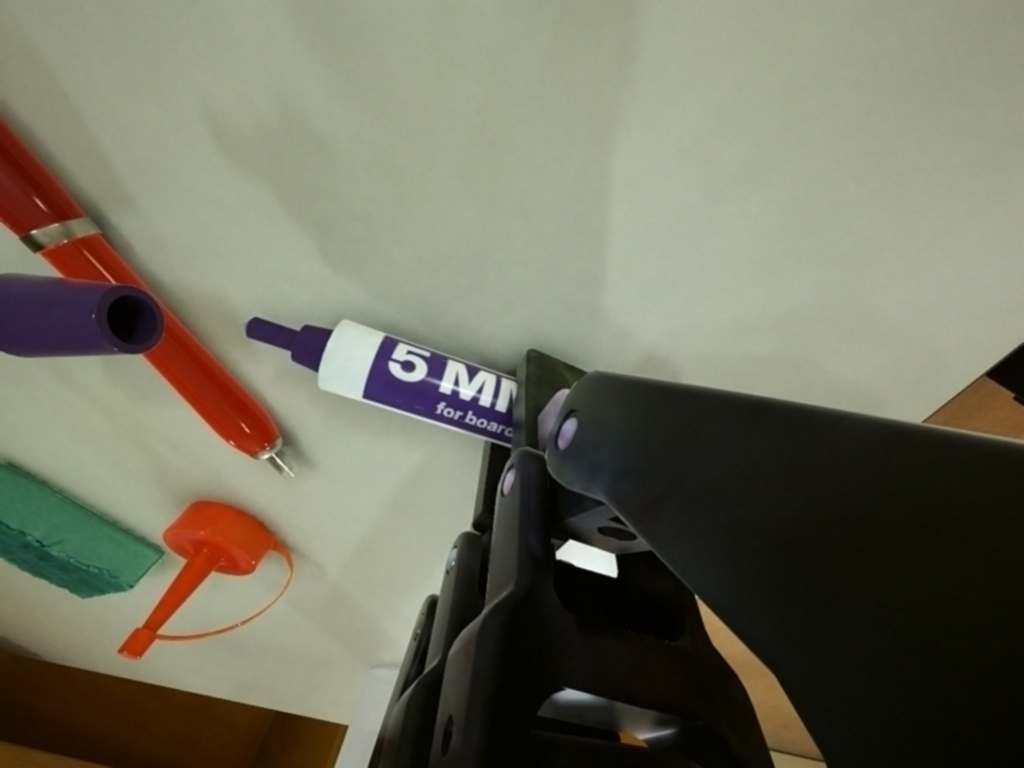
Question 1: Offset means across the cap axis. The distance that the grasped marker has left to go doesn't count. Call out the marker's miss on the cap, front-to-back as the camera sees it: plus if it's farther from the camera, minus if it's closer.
-4 mm
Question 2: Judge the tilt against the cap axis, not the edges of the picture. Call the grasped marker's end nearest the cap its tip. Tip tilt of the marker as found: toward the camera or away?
As found, the tip is tilted 11° toward the camera.
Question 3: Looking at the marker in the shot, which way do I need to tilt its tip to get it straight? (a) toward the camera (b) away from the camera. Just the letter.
b
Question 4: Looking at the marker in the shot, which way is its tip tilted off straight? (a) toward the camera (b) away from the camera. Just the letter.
a
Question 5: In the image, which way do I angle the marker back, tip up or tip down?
Tip down
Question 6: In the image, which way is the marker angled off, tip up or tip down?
Tip up
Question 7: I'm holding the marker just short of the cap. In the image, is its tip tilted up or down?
Up
